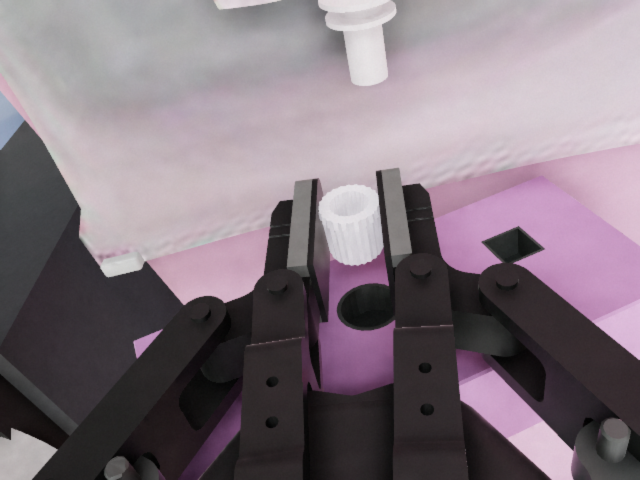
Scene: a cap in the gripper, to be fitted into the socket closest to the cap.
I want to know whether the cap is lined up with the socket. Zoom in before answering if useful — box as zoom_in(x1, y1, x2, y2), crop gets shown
zoom_in(260, 190, 450, 380)
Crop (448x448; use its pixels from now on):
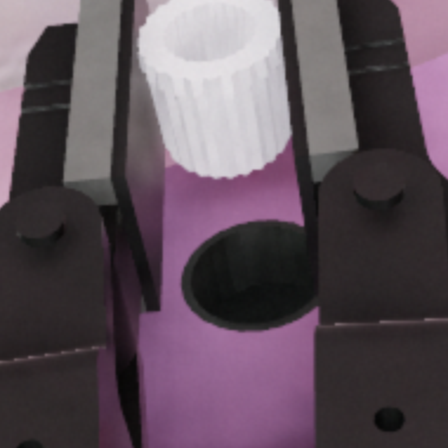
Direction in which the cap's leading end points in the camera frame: [0.18, 0.74, 0.65]
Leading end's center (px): (230, 140)

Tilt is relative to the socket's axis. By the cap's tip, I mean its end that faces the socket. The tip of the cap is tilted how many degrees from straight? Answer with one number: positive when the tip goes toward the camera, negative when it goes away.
-2.9°
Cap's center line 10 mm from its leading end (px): (218, 78)
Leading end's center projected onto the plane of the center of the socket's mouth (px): (249, 231)
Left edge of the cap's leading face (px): (168, 152)
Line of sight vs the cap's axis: 48.1°
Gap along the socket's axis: 15.5 mm
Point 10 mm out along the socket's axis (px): (245, 215)

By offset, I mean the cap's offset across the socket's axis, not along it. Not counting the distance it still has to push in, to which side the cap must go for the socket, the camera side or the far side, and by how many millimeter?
To the camera side, 7.9 mm.

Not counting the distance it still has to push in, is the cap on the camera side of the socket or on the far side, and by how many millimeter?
On the far side, 7.9 mm.
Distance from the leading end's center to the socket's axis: 7.9 mm
